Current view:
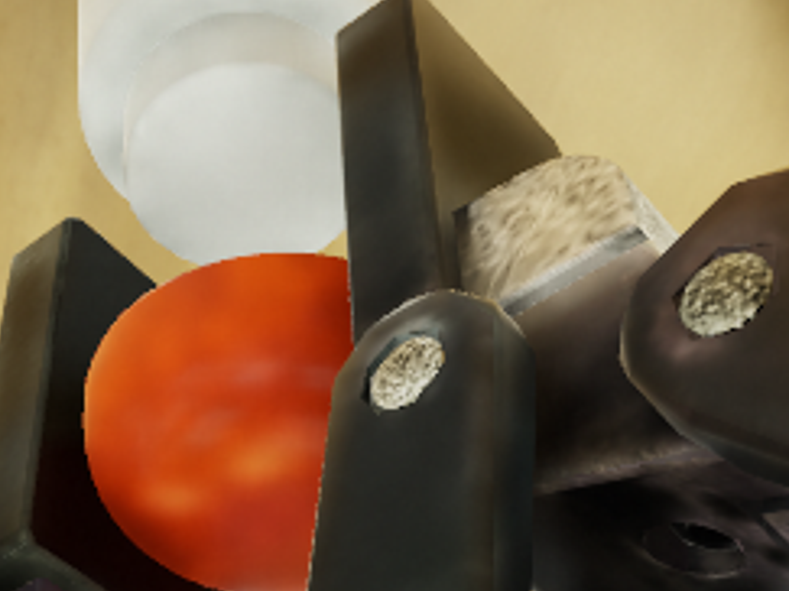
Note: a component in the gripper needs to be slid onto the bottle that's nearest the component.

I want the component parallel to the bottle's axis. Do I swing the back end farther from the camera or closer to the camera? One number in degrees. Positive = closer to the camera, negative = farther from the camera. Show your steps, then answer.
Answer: If it were straight, the component would be seen about 40° from end-on
It's seen about 46° from end-on
Its back end leans 46 - 40 = 6° farther from the camera, so its leading end points closer to the camera
=> 6
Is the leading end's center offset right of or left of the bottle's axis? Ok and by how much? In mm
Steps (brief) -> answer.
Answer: Leading end at (284, 398), bottle at (246, 175)
Gap along the axis ≈ 29.0 mm
Pushed straight on, it lands at (267, 186)
Its miss has a component of 20.2 px right
Scale that way ≈ 11.31 px/mm
Offset = 20.2 / 11.31 = 1.8 mm
=> right, 1.8 mm
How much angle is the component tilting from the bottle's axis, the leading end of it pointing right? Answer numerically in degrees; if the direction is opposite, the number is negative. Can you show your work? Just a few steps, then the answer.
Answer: Leading end at (284, 398)
10 mm back along its center line: (286, 499)
If it were straight, that would be at (292, 490)
The difference has a component of 6.0 px left
At about 14.24 px/mm, that's 6.0 / 14.24 = 0.4 mm
Its back end leans asin(0.4 / 10) = 2° that way, so its leading end points right
=> 2
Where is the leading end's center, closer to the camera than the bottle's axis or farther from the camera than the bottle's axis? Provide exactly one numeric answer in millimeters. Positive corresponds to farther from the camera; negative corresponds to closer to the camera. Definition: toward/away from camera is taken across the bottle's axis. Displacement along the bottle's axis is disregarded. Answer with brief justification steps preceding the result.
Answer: Leading end at (284, 398), bottle at (246, 175)
Gap along the axis ≈ 29.0 mm
Pushed straight on, it lands at (267, 186)
Its miss has a component of 12.1 px farther from the camera
Scale that way ≈ 9.52 px/mm
Offset = 12.1 / 9.52 = 1.3 mm
=> 1.3
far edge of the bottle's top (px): (254, 277)
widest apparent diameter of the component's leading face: 399 px
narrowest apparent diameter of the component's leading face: 277 px
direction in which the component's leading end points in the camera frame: [0.03, -0.69, 0.73]
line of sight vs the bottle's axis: 33°
